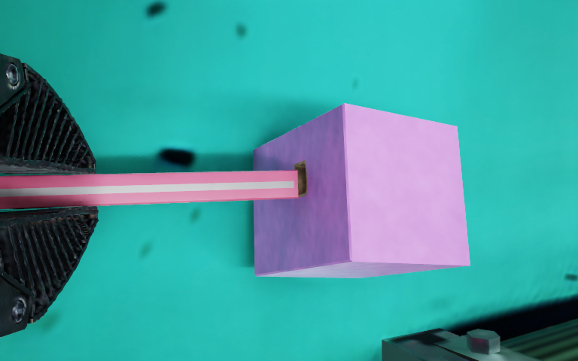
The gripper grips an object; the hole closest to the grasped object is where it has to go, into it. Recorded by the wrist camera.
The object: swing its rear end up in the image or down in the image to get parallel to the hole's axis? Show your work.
Leading end at (295, 184)
50 mm back along its center line: (158, 188)
If it were straight, that would be at (166, 169)
The difference has a component of 19.9 px down in the image
At about 3.01 px/mm, that's 19.9 / 3.01 = 6.6 mm
Its rear end leans asin(6.6 / 50) = 8° that way, so its leading end points up in the image
So: up
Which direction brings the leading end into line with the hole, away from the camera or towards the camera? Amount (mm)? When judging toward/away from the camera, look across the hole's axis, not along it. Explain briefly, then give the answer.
Leading end at (295, 184), hole at (300, 179)
Gap along the axis ≈ 4.9 mm
Pushed straight in, it lands at (306, 185)
Its miss has a component of 6.9 px towards the camera
Scale that way ≈ 1.44 px/mm
Offset = 6.9 / 1.44 = 4.8 mm
So: away, 4.8 mm
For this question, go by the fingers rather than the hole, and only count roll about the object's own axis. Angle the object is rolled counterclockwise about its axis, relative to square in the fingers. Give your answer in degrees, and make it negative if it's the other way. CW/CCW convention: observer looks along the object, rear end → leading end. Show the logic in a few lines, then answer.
Across its leading end, its midline runs from (295, 170) to (296, 198)
Square in the fingers, that would run from (295, 170) to (296, 198)
So it's rolled about 0°
So: 0
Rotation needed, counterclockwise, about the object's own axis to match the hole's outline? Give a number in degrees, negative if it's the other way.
11
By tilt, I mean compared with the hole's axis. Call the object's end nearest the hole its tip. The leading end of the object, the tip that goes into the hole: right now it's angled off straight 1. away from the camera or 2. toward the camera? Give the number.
2
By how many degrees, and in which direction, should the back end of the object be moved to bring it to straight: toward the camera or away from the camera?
10°, toward the camera
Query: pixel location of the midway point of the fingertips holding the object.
(59, 190)
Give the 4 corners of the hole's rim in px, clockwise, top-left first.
(294, 166), (305, 162), (306, 192), (295, 196)
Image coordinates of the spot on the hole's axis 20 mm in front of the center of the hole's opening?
(254, 173)
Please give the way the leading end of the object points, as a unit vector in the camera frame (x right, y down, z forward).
[0.93, -0.03, 0.36]
